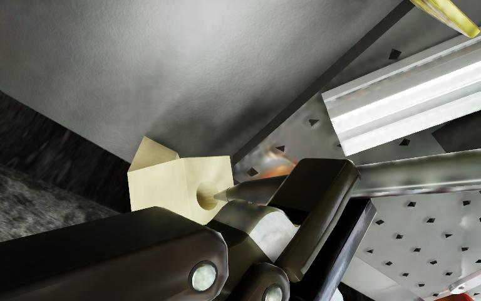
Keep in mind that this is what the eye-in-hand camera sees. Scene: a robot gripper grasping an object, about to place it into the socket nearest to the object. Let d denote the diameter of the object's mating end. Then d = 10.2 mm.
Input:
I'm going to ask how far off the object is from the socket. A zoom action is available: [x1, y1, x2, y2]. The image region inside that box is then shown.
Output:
[160, 140, 290, 270]
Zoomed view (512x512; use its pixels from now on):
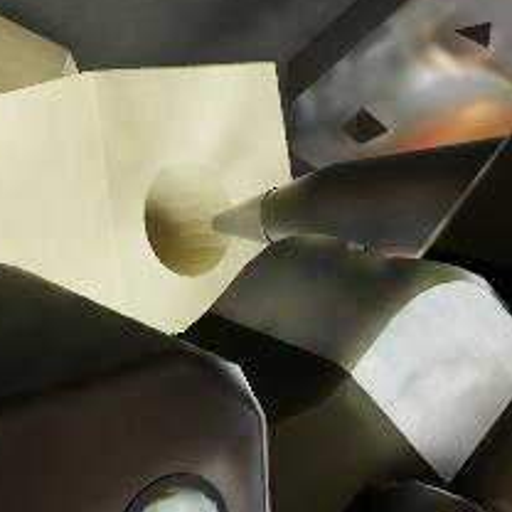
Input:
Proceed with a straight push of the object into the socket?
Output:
No. Move the object 2.2 mm away from the viewer. Then guide it straight in.
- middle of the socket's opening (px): (189, 217)
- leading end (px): (218, 223)
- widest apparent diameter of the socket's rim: 119 px
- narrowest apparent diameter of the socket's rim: 89 px
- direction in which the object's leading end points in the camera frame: [-0.73, 0.17, 0.66]
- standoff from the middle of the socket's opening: 7.1 mm
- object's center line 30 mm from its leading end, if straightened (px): (428, 199)
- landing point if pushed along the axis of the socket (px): (176, 228)
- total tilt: 0.6°
